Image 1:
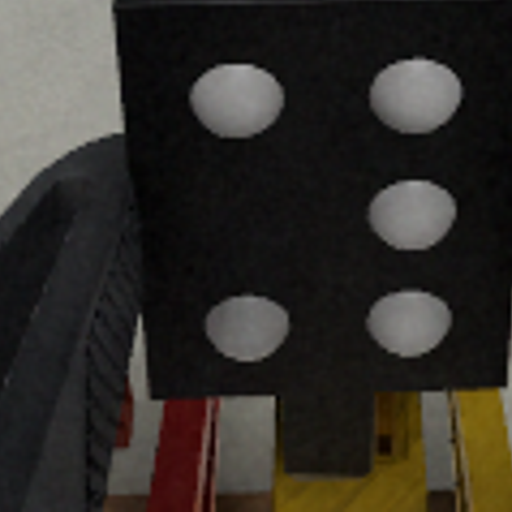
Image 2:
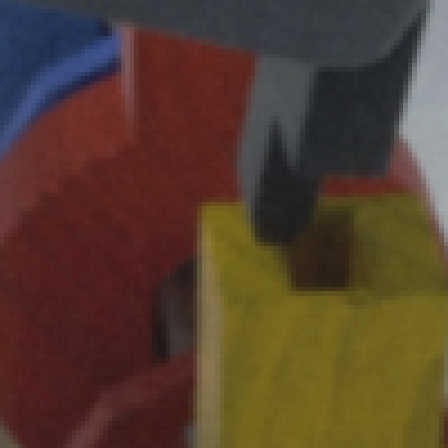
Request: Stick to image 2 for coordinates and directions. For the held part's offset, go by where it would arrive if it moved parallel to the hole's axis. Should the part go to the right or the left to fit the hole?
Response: It should go to the right.
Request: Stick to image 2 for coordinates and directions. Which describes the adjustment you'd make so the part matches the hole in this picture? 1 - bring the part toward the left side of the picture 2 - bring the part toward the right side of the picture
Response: 2
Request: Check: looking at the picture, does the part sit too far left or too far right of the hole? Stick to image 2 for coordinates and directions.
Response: Too far left
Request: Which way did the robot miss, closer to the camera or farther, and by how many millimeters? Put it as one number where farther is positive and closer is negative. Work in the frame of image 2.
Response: +1.1 mm
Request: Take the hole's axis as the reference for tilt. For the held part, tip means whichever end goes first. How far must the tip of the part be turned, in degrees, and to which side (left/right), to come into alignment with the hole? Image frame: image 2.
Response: 8 degrees, right
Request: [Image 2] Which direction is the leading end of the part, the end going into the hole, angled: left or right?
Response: left
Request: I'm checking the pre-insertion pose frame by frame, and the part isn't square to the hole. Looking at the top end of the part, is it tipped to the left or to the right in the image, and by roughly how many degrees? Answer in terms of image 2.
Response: To the right, about 8°
